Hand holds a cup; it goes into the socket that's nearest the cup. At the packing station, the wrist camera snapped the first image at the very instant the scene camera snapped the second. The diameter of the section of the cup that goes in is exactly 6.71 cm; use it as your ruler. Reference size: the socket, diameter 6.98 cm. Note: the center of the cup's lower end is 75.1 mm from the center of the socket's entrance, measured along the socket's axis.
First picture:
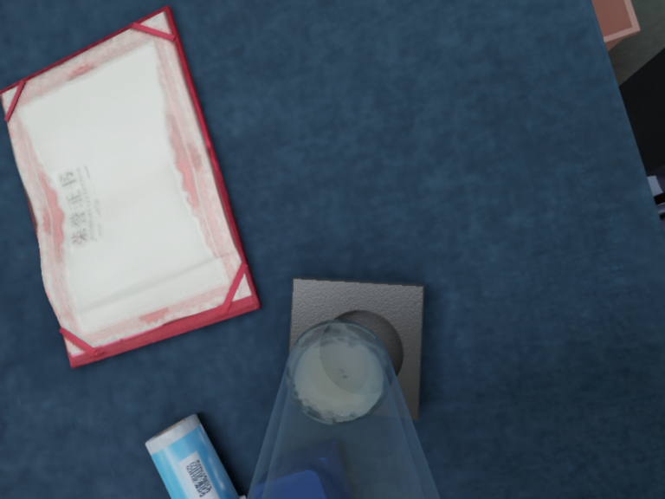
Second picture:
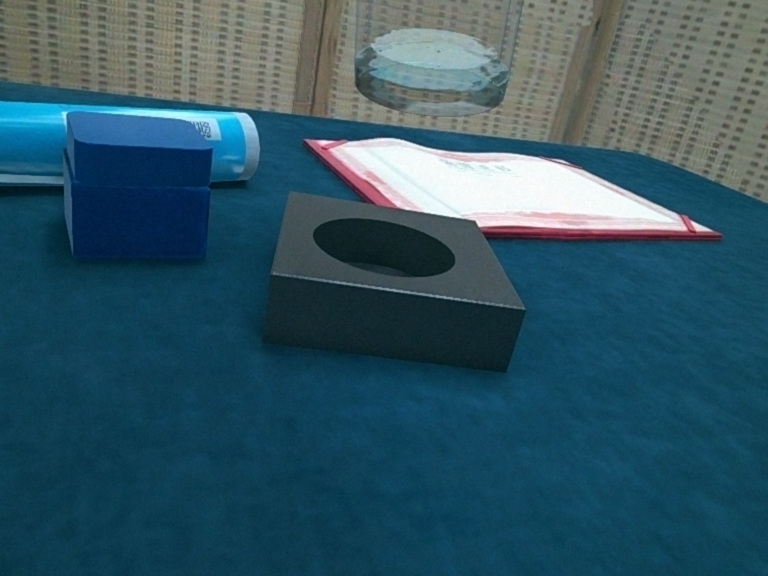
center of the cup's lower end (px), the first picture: [338, 368]
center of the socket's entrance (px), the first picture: [360, 352]
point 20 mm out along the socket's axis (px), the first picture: [357, 358]
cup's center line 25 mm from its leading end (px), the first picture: [339, 385]
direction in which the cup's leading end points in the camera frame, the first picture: [0.00, -0.12, 0.99]
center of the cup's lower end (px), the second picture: [429, 87]
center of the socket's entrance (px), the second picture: [384, 245]
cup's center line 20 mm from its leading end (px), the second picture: [434, 40]
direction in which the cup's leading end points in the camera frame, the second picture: [-0.07, 0.79, 0.61]
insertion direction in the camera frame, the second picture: [-0.18, 0.89, 0.42]
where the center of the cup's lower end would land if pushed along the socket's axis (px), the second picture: [396, 243]
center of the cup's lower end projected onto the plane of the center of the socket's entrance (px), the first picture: [355, 344]
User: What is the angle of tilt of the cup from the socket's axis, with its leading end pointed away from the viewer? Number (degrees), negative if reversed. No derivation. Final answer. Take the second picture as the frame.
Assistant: 13
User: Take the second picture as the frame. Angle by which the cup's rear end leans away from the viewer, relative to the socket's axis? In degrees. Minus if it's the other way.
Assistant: -13
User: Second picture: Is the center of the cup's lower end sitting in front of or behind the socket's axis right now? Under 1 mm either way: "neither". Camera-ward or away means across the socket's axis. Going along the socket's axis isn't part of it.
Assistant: behind
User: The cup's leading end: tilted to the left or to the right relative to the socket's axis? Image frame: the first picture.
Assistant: left
